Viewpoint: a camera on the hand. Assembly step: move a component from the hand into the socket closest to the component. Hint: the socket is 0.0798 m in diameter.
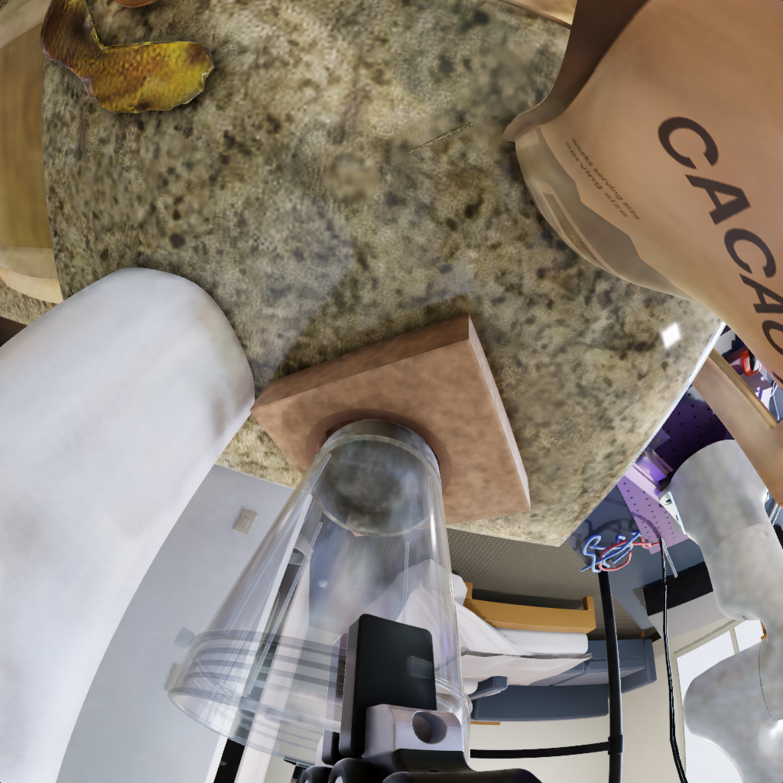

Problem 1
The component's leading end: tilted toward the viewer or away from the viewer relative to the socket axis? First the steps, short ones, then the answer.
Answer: If it were straight, the component would be seen about 50° from end-on
It's seen about 38° from end-on
Its rear end leans 50 - 38 = 12° toward the viewer, so its leading end points away from the viewer
Final answer: Away
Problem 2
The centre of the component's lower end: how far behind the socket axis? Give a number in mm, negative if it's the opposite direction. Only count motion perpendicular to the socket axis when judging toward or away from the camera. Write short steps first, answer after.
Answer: Leading end at [378, 469], socket at [376, 466]
Gap along the axis ≈ 9.6 mm
Pushed straight in, it lands at [381, 457]
Its miss has a component of 9.9 px toward the viewer
Scale that way ≈ 1.05 px/mm
Offset = 9.9 / 1.05 = 9.4 mm
Final answer: -9.4
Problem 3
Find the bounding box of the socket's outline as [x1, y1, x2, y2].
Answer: [316, 418, 440, 504]
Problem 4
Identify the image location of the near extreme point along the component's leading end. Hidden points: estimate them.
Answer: [391, 420]
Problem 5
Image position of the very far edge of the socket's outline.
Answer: [368, 501]
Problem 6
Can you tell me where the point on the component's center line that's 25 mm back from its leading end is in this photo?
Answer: [372, 496]
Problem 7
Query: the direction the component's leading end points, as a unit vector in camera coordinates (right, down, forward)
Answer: [0.11, -0.43, 0.89]
